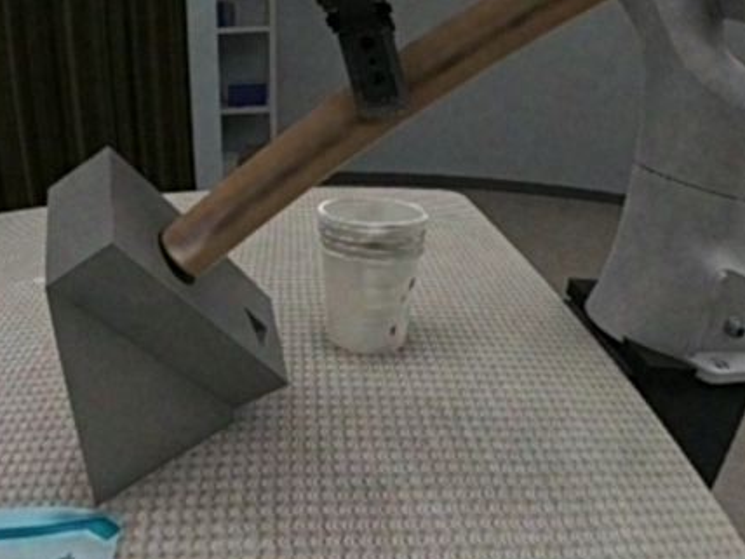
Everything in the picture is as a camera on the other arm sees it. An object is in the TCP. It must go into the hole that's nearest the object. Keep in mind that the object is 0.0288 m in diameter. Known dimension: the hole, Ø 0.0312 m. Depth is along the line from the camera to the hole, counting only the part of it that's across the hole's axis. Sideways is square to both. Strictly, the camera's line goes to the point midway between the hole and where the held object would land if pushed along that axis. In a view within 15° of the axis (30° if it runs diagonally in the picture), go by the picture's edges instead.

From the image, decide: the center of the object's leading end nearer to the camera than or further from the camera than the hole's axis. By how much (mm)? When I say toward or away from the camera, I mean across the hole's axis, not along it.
Can't tell exactly from this view: somewhere between 5.0 mm nearer and 5.0 mm further. A closer look or another angle would help.
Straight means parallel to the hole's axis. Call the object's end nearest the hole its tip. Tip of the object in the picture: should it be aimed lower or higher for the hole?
higher
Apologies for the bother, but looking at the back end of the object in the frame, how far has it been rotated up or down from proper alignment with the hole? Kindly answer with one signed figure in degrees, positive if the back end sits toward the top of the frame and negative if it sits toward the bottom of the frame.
+11°
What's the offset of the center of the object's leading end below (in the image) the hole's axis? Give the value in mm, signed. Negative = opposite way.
-0.2
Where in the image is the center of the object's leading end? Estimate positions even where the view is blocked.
[181, 254]
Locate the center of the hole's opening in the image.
[177, 257]
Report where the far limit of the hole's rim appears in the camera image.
[187, 251]
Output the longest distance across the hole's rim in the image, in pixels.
62 px
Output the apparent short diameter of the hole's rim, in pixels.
24 px
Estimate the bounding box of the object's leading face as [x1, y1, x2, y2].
[160, 232, 202, 277]
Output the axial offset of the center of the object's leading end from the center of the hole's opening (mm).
2.9 mm
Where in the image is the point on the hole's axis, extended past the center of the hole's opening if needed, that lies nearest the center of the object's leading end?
[181, 254]
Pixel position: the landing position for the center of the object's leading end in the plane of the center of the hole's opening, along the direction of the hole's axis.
[176, 257]
